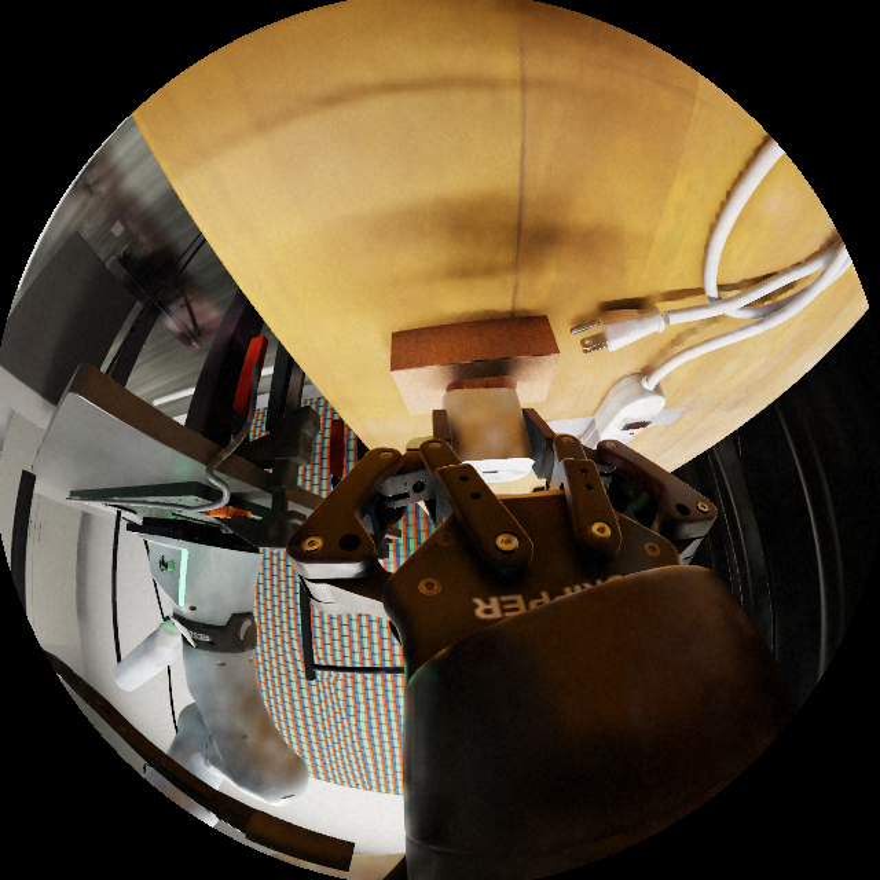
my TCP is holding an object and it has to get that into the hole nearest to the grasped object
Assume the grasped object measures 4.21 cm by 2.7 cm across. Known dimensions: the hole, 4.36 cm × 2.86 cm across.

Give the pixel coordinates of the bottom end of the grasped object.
[475, 382]
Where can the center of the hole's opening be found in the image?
[481, 391]
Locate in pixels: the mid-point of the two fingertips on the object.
[482, 423]
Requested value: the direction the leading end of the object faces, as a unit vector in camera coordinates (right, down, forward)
[-0.07, -0.86, 0.51]
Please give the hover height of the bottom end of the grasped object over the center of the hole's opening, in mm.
0.2 mm
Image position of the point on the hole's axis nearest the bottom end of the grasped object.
[481, 391]
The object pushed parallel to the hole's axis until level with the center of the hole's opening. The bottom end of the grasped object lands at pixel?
[475, 381]
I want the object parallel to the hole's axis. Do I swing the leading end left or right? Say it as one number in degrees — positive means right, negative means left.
+2
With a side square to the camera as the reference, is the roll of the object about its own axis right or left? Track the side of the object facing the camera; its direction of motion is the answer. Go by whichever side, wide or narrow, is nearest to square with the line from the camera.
Right
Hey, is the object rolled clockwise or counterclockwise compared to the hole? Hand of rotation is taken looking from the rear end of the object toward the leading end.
Clockwise
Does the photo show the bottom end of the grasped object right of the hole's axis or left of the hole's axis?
Left
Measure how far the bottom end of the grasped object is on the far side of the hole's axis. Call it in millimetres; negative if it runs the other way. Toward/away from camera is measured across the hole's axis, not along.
-11.2
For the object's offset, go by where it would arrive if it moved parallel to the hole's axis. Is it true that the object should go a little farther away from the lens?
Yes
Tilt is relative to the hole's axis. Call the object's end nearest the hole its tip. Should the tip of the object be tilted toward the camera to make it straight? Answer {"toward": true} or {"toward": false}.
{"toward": true}
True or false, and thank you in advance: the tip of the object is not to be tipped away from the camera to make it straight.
True
